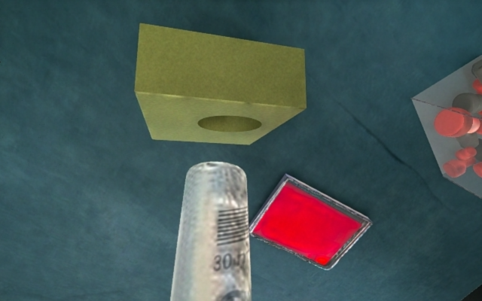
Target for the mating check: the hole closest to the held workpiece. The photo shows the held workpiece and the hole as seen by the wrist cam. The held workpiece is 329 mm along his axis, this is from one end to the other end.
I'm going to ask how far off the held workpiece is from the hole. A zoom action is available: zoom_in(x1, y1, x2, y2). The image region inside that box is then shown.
zoom_in(100, 41, 360, 301)
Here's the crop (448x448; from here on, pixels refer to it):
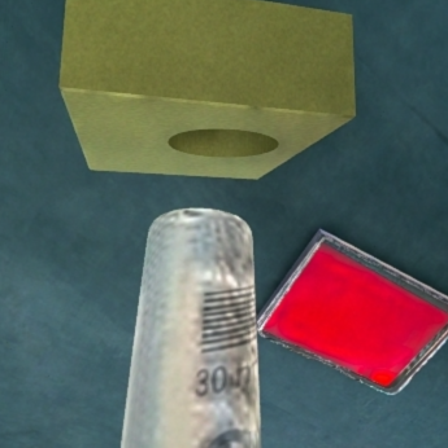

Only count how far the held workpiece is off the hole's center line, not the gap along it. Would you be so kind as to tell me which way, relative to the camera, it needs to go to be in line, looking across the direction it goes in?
Toward the camera

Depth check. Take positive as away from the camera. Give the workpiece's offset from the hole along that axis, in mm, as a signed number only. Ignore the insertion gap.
+5.9

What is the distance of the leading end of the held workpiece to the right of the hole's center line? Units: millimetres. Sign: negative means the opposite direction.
-7.2

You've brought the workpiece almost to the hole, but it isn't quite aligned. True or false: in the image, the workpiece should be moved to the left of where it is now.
False

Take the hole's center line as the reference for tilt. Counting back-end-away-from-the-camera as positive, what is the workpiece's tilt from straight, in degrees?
-23 degrees
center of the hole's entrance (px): (223, 144)
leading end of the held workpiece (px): (200, 230)
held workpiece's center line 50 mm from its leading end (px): (194, 386)
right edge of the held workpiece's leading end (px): (250, 231)
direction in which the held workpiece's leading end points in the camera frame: [-0.01, -0.85, 0.53]
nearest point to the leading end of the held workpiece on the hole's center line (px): (222, 229)
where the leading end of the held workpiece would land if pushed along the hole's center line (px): (202, 148)
